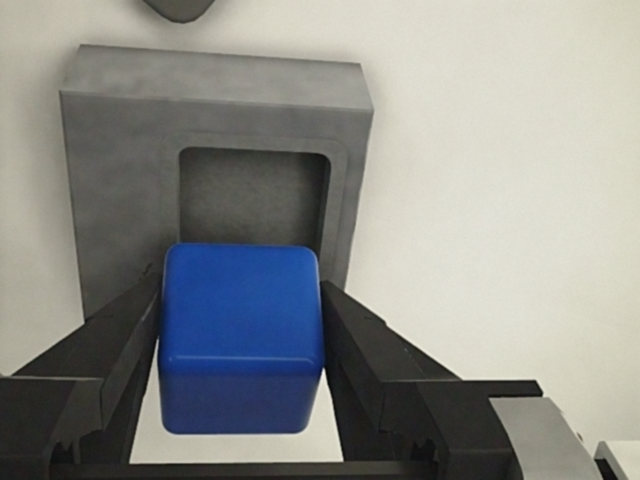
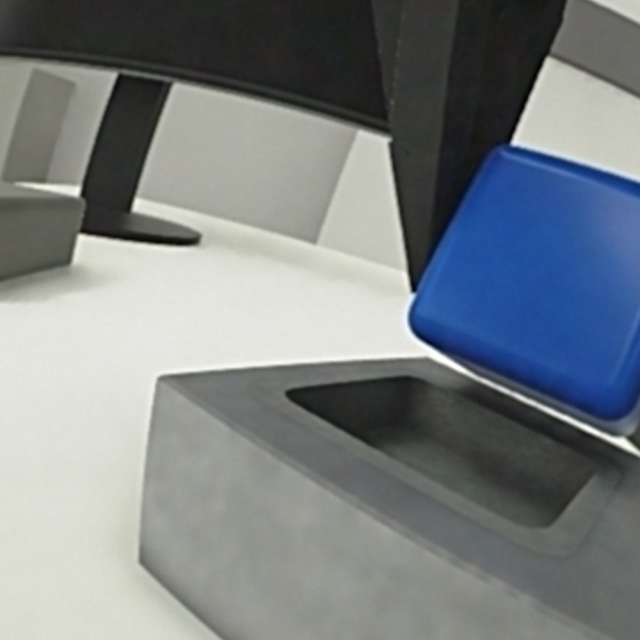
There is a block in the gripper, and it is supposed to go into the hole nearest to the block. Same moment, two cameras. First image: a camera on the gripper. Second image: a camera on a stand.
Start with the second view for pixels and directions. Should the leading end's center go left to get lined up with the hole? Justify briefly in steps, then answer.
Leading end at (526, 393), hole at (459, 432)
Gap along the axis ≈ 5.9 mm
Pushed straight in, it lands at (514, 422)
Its miss has a component of 47.6 px right
Scale that way ≈ 5.81 px/mm
Offset = 47.6 / 5.81 = 8.2 mm
Answer: Yes
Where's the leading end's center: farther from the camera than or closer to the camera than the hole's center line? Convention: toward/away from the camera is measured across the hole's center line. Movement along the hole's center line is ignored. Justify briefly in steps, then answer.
The second view: leading end at (526, 393), hole at (459, 432)
The first view: leading end at (239, 282), hole at (251, 214)
Let g be the gap along the axis, d the offset away from the second view's camera, and s the offset to the right in the second view
s ≈ 8.2 mm
In the second view it looks 11.0 mm out along the axis: 0.96 g + 0.29 d - 0.01 s = 11.0
In the first view it looks 19.8 mm out along the axis: 0.56 g + 0.8 d + 0.19 s = 19.8
Solving: g = 5.9 mm, d = 18.7 mm
Answer: Farther
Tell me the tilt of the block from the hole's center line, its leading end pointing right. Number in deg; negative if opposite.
-3
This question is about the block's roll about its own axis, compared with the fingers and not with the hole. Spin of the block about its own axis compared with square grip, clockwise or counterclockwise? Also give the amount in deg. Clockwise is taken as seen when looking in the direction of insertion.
Clockwise, 1°
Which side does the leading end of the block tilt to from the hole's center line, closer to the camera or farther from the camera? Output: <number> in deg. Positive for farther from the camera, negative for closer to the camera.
-14
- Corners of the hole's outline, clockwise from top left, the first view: (176, 145), (333, 153), (317, 274), (177, 269)
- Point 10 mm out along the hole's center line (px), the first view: (251, 235)
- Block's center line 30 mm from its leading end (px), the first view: (239, 373)
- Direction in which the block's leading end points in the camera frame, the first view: [-0.07, -0.78, 0.63]
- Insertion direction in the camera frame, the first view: [-0.08, -0.59, 0.80]
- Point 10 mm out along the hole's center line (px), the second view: (481, 373)
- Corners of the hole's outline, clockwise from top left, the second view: (271, 390), (414, 374), (602, 464), (541, 537)
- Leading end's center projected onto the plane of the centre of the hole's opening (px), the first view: (239, 269)
